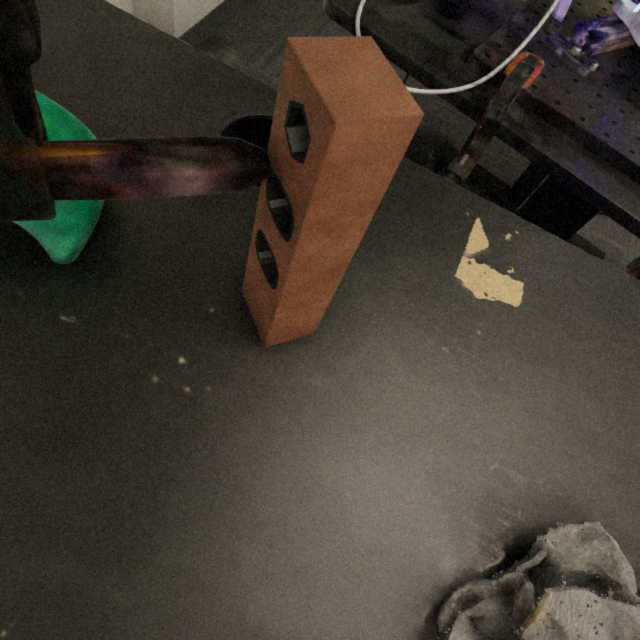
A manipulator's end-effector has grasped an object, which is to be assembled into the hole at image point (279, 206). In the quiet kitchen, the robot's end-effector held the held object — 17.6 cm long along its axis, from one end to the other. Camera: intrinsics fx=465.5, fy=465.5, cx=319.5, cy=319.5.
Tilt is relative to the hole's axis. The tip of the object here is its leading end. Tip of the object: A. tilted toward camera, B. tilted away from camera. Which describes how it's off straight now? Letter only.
A
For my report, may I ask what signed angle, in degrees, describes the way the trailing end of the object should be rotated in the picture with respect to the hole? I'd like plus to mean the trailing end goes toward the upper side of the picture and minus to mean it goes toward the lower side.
-6°
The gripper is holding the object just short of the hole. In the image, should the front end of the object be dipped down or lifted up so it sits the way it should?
up
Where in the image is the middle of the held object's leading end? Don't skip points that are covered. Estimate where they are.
(266, 163)
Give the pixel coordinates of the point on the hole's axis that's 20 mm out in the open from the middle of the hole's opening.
(231, 214)
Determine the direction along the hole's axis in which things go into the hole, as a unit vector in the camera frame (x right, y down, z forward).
[0.89, -0.24, 0.38]
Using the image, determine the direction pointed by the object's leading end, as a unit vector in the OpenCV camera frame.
[0.92, -0.14, 0.36]
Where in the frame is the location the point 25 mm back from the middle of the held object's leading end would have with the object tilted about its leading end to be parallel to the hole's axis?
(203, 171)
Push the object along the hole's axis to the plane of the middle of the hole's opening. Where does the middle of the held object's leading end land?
(272, 162)
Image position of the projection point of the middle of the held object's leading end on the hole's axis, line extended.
(273, 207)
